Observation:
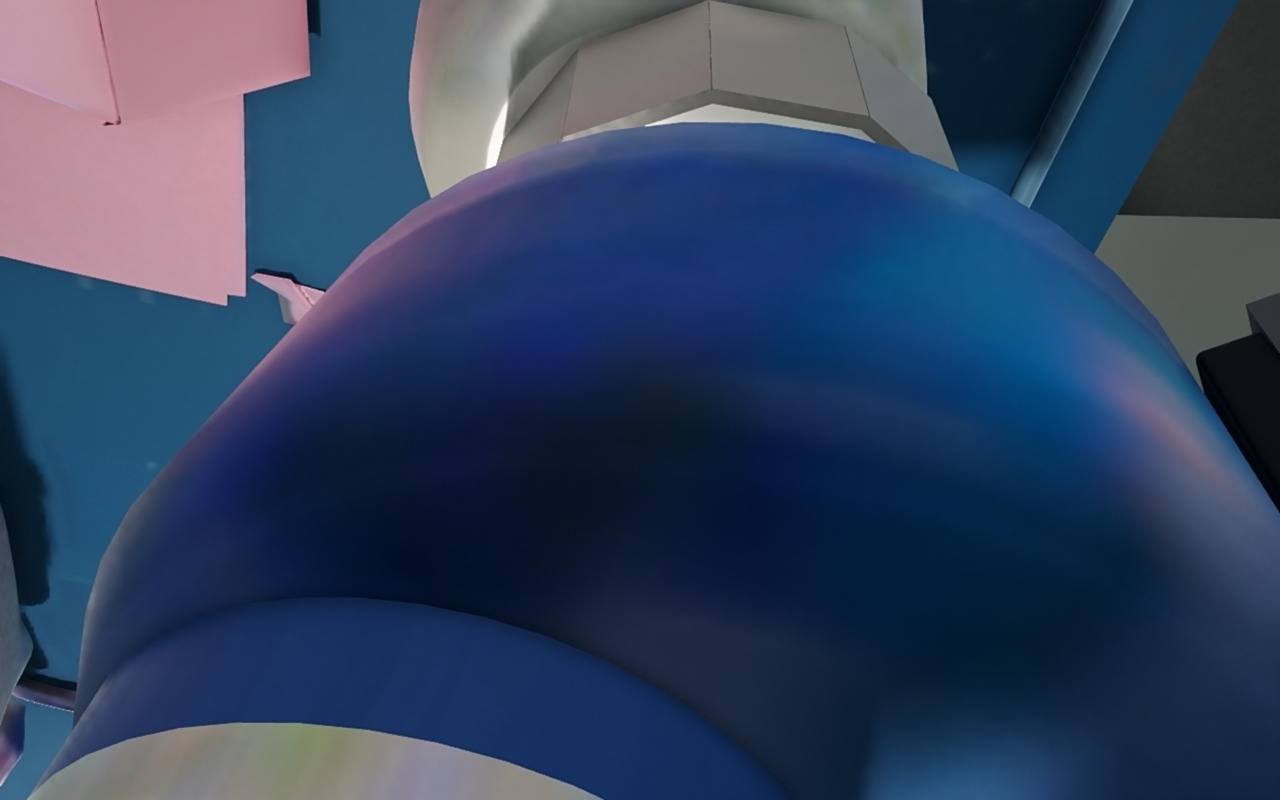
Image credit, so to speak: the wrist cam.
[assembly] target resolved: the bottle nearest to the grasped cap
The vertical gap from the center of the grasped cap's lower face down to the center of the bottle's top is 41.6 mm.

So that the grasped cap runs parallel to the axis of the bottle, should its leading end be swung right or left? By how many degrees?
left, 5°
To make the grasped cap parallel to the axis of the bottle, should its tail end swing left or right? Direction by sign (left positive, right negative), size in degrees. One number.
-5
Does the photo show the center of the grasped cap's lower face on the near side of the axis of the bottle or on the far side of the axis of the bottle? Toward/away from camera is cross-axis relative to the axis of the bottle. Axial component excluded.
near side
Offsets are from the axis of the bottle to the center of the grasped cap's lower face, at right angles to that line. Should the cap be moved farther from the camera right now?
Yes
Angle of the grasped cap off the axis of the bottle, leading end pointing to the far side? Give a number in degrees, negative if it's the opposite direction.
9
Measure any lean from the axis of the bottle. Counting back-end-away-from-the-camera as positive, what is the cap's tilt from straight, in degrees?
-9 degrees
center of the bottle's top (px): (723, 335)
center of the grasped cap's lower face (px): (718, 574)
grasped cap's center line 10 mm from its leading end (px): (704, 695)
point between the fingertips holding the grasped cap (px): (702, 586)
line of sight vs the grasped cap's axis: 43°
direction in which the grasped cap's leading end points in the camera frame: [0.14, -0.55, 0.82]
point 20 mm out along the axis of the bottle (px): (728, 475)
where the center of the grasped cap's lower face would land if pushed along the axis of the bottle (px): (710, 226)
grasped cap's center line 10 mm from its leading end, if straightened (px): (720, 711)
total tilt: 10°
